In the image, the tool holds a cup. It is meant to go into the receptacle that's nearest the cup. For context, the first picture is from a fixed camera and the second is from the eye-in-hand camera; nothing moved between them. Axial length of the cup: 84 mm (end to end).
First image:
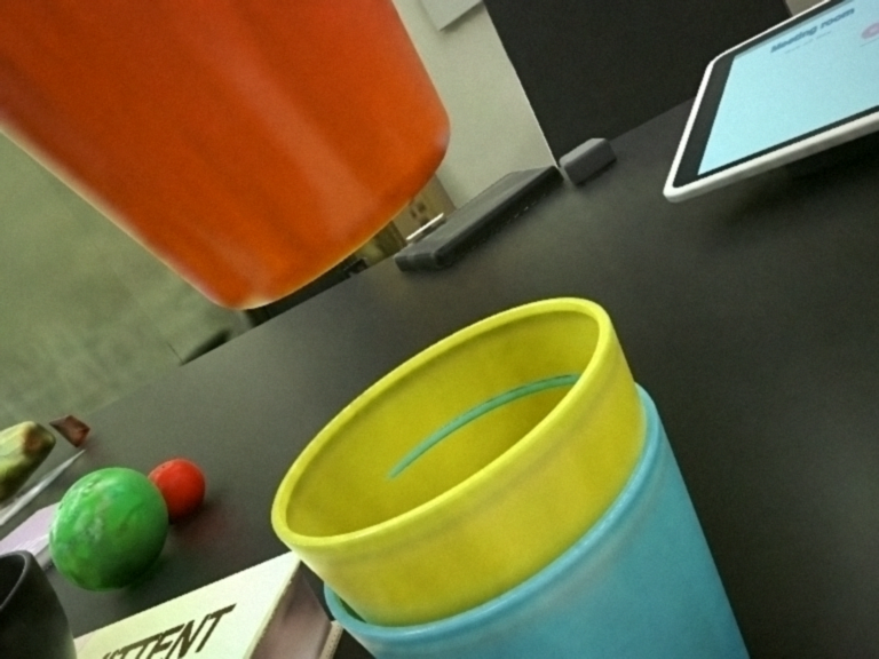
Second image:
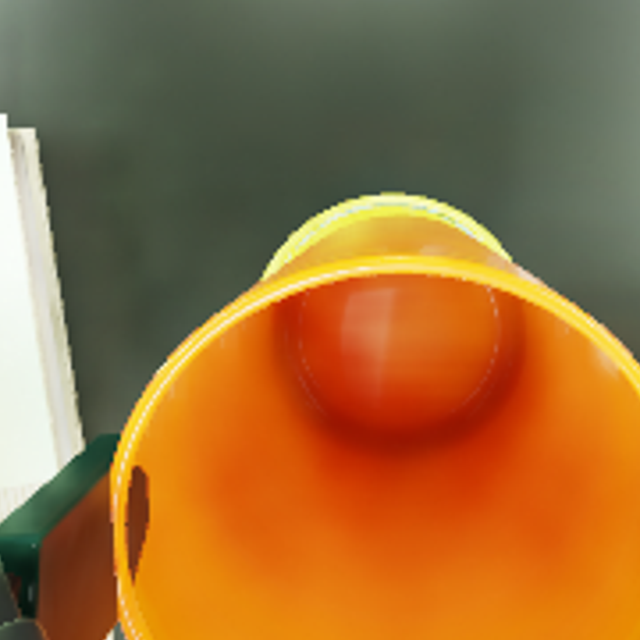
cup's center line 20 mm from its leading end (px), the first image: (276, 140)
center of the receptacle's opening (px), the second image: (391, 336)
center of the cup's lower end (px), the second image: (398, 332)
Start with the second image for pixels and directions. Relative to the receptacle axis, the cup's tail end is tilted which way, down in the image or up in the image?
down
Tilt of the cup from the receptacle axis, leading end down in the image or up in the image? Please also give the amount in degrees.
10° up
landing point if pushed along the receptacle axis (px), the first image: (446, 383)
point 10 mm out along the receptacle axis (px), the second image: (392, 342)
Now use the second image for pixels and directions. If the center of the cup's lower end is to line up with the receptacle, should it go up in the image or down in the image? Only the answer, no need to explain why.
down
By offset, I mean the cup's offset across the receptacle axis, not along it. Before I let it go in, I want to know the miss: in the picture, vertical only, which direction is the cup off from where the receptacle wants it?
Up
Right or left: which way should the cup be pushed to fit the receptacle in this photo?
It should be pushed to the left.
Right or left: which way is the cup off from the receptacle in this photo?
It's off to the right.
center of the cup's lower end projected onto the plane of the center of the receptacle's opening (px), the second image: (395, 310)
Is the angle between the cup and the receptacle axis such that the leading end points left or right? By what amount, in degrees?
1° right
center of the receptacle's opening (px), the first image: (432, 403)
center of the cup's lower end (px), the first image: (344, 224)
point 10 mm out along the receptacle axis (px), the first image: (406, 364)
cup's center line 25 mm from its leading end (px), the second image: (398, 374)
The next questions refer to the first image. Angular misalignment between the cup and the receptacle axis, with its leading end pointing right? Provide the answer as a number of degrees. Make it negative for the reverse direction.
6
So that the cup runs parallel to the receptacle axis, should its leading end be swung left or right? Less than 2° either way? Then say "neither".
left
